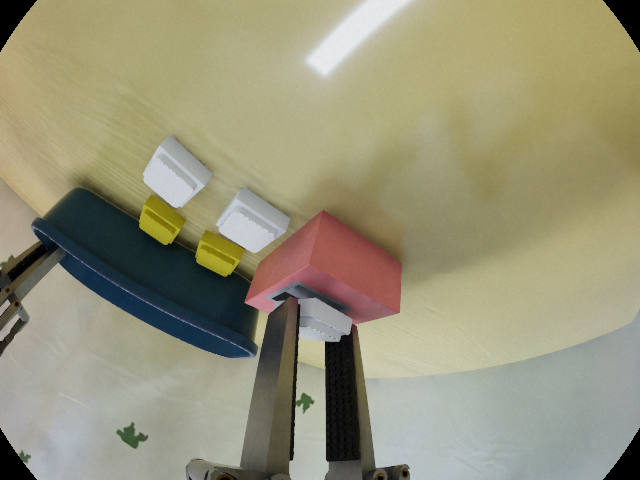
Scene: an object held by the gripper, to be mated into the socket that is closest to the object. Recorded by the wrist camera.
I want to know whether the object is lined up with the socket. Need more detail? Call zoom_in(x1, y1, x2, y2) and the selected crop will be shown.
zoom_in(230, 210, 430, 410)
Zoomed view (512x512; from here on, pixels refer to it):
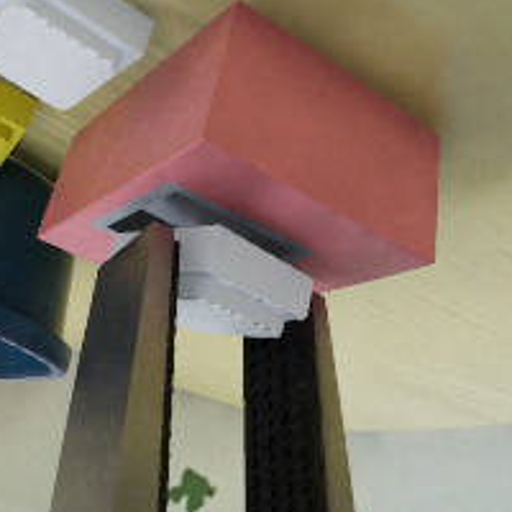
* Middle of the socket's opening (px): (198, 240)
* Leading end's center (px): (214, 257)
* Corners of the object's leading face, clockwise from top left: (115, 232), (219, 223), (314, 279), (210, 282)
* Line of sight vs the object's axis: 73.5 deg
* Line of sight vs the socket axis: 68.1 deg
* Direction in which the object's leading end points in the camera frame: [0.22, -0.82, 0.53]
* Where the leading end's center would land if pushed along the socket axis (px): (219, 237)
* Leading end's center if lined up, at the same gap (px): (193, 259)
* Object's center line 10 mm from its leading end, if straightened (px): (204, 300)
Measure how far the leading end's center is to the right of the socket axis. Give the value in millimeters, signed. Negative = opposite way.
4.4
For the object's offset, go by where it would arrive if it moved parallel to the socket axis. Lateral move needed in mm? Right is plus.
-4.4 mm
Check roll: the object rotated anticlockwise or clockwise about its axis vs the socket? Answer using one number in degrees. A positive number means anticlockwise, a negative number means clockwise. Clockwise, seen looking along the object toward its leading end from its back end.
-13.4
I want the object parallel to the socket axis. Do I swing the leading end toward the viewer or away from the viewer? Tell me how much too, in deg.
Away, 4.4 deg
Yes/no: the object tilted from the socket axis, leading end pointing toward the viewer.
Yes
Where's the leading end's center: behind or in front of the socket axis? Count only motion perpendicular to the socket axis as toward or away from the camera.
In front
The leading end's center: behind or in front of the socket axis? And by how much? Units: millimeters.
In front, 4.1 mm
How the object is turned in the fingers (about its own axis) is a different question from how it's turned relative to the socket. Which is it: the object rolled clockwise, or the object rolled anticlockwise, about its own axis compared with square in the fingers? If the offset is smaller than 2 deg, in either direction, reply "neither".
Clockwise
